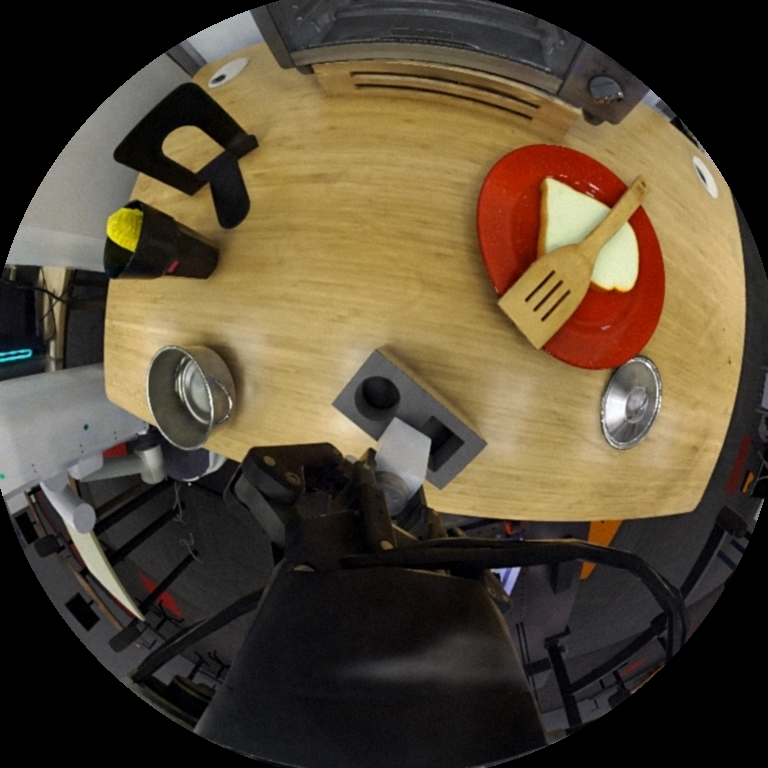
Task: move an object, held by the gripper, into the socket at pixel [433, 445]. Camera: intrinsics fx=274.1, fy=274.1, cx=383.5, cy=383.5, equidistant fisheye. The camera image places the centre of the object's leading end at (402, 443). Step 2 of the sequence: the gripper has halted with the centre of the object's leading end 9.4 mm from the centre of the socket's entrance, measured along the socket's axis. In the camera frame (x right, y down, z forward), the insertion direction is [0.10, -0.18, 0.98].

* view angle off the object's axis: 33 degrees
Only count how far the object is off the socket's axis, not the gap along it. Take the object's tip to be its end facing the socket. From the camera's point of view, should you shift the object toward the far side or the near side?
The far side
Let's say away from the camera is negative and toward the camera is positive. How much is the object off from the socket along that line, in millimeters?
+7.1 mm
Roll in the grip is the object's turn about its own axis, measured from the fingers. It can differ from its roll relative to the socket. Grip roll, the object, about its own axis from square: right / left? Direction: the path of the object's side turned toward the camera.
left
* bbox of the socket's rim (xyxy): [402, 414, 465, 473]
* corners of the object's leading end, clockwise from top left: (395, 416), (431, 439), (408, 467), (374, 446)
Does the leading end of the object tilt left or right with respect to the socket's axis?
right
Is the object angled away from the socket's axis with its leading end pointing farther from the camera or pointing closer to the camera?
closer
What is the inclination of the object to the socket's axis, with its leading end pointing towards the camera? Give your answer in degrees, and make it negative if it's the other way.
9
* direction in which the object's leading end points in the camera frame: [0.23, -0.33, 0.92]
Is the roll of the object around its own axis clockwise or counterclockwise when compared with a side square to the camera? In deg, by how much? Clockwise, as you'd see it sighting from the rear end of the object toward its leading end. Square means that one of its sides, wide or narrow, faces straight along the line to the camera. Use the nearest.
clockwise, 16 degrees
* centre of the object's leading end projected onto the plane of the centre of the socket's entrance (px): (402, 438)
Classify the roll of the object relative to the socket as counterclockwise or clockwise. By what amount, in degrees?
counterclockwise, 8 degrees
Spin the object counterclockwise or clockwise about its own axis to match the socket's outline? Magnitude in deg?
clockwise, 8 degrees
